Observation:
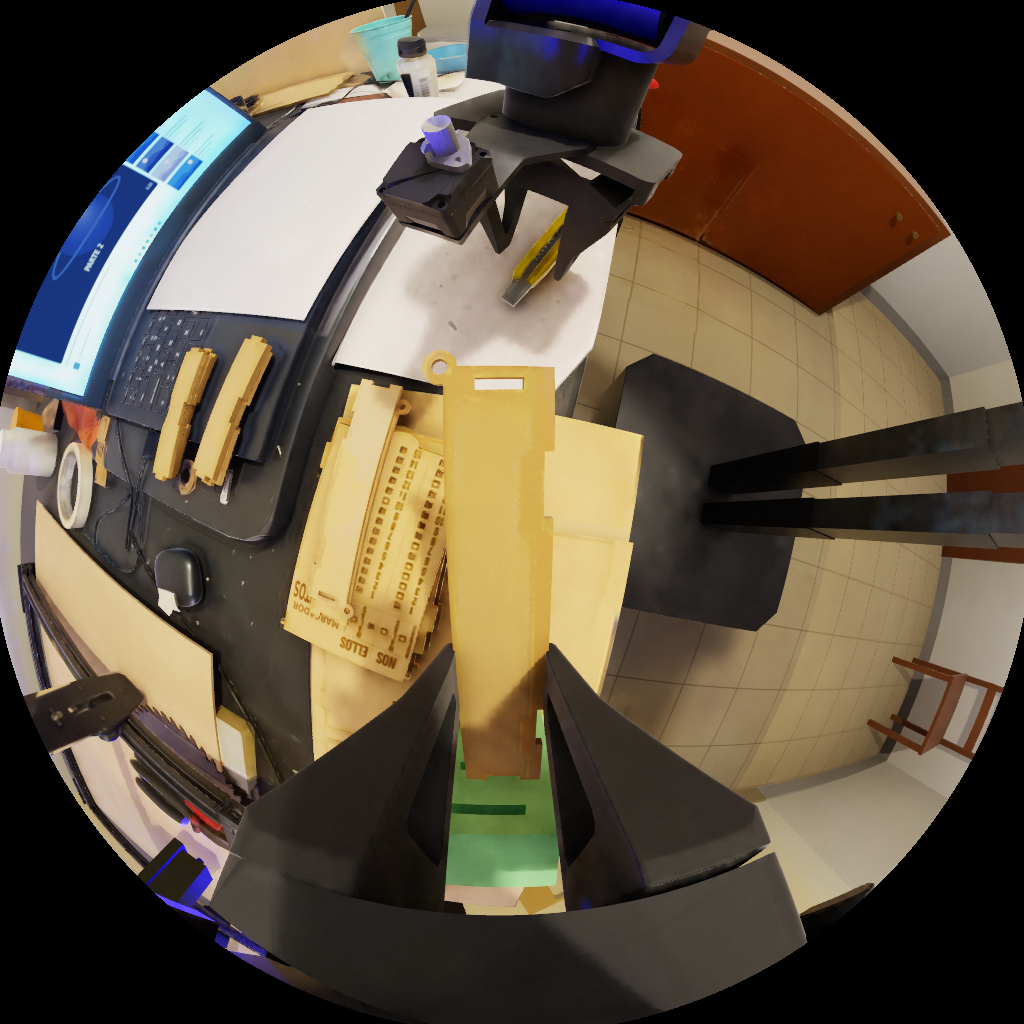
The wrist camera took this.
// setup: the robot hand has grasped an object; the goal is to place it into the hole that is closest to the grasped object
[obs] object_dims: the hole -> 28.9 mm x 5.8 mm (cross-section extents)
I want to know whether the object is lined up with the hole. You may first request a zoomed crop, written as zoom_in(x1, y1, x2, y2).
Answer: zoom_in(370, 520, 700, 850)
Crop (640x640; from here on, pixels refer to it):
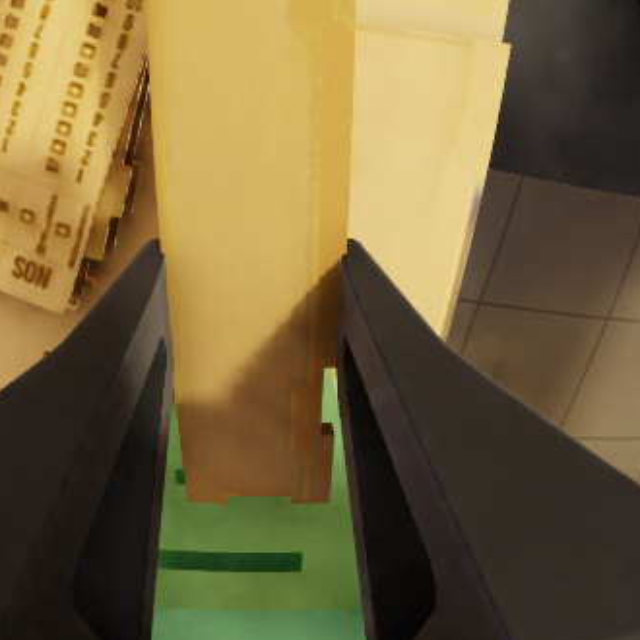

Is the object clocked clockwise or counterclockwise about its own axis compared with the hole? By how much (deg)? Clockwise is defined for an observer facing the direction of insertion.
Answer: 0°

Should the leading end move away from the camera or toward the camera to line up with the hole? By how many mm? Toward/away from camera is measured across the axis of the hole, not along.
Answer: Away, 0.9 mm

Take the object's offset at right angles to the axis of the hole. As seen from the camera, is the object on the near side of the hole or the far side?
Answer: near

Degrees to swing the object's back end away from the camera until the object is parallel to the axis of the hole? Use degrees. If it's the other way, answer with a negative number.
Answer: +11

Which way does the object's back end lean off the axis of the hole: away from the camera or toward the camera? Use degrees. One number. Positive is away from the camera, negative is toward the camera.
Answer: -11

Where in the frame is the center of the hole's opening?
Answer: (230, 562)

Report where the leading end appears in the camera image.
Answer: (257, 498)

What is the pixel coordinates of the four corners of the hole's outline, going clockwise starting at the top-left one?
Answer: (159, 549), (303, 552), (304, 571), (155, 568)

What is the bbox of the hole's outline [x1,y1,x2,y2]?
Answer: [155, 549, 304, 571]

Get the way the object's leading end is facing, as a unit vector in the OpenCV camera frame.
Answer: [0.00, 0.98, 0.18]

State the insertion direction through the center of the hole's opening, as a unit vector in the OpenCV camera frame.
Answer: [0.01, 1.00, -0.01]

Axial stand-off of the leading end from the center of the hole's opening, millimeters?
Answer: 19.3 mm

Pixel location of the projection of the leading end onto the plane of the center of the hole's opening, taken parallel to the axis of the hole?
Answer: (260, 564)

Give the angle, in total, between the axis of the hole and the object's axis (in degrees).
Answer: 11°
